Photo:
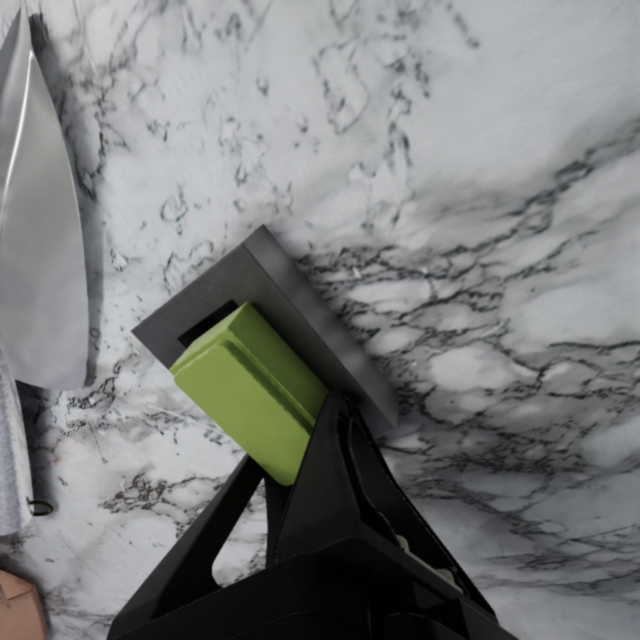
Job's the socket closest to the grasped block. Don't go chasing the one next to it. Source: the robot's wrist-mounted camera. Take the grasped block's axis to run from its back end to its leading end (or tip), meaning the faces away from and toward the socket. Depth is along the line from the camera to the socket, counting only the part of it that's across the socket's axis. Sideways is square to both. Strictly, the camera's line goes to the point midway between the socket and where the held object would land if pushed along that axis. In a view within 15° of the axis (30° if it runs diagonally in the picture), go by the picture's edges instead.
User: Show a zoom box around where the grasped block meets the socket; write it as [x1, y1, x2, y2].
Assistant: [70, 240, 410, 580]
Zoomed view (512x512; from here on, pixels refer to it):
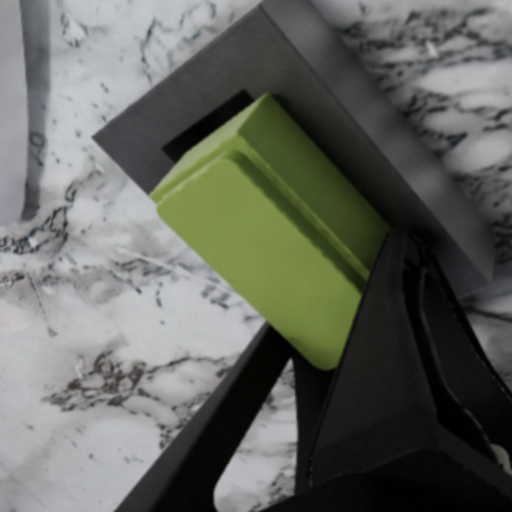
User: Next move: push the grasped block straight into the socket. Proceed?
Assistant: No. Move the grasped block 6 mm to the left and 5 mm further from the camera. Then slide it straight in.
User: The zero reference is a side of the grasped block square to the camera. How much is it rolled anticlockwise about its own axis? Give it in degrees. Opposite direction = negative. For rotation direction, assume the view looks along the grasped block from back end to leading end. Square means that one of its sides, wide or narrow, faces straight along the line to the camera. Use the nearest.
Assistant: -27
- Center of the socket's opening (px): [282, 210]
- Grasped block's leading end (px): [309, 212]
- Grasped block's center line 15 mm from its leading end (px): [290, 251]
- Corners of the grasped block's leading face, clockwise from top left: [185, 153], [268, 91], [431, 271], [343, 312]
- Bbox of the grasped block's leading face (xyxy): [185, 91, 431, 312]
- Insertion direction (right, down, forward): [0.21, -0.48, 0.85]
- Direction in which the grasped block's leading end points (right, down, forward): [0.21, -0.49, 0.85]
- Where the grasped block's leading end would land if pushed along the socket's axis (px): [311, 208]
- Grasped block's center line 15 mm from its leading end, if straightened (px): [290, 250]
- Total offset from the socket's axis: 8 mm
